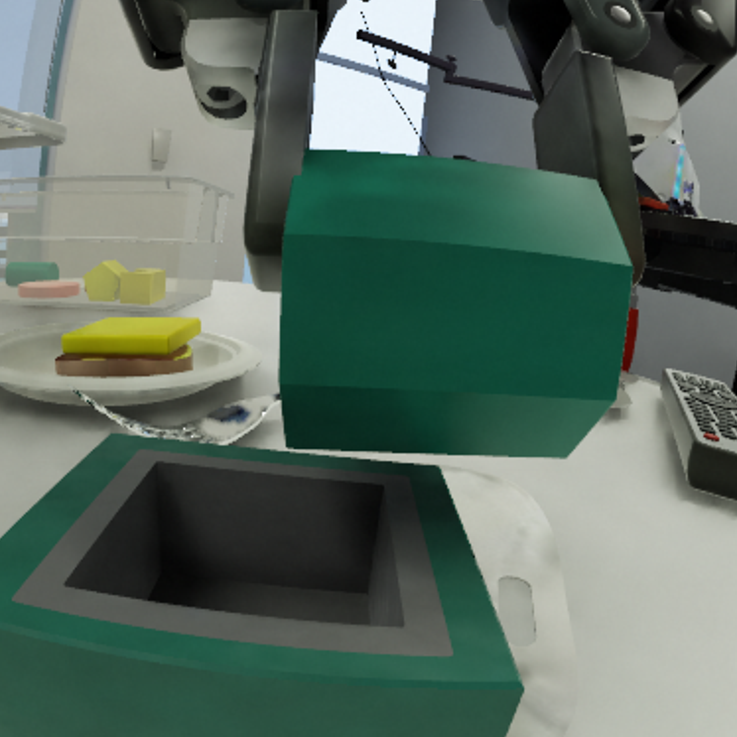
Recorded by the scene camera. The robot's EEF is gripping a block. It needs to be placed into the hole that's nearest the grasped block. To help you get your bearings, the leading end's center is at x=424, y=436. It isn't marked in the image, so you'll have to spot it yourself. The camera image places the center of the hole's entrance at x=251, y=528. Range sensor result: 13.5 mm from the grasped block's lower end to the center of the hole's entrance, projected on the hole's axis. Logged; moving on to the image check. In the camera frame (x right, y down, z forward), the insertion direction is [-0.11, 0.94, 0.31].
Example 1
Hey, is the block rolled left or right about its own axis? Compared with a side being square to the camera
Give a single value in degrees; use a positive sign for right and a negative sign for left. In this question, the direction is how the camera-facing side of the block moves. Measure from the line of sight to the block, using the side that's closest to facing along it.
10

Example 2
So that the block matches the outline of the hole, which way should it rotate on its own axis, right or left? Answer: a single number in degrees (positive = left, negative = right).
1

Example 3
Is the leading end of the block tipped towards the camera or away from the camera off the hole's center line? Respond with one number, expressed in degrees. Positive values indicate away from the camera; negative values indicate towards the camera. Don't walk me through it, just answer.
-1

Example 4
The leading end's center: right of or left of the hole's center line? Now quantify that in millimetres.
Right, 23.7 mm

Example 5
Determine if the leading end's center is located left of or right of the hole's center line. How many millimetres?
Right, 23.7 mm

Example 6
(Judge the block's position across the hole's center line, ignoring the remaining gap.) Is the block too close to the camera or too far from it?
Too far

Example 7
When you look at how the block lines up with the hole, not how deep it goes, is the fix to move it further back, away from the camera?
No

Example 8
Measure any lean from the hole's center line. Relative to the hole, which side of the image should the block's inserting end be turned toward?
Left

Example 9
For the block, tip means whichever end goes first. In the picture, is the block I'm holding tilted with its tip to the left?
No
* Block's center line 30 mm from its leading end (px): x=440, y=231
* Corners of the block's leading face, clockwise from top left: x=294, y=413, x=530, y=423, x=572, y=462, x=284, y=452
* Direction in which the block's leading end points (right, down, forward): [-0.06, 0.96, 0.29]
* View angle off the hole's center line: 61°
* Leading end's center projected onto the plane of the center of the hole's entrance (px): x=411, y=516
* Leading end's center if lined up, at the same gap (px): x=254, y=439
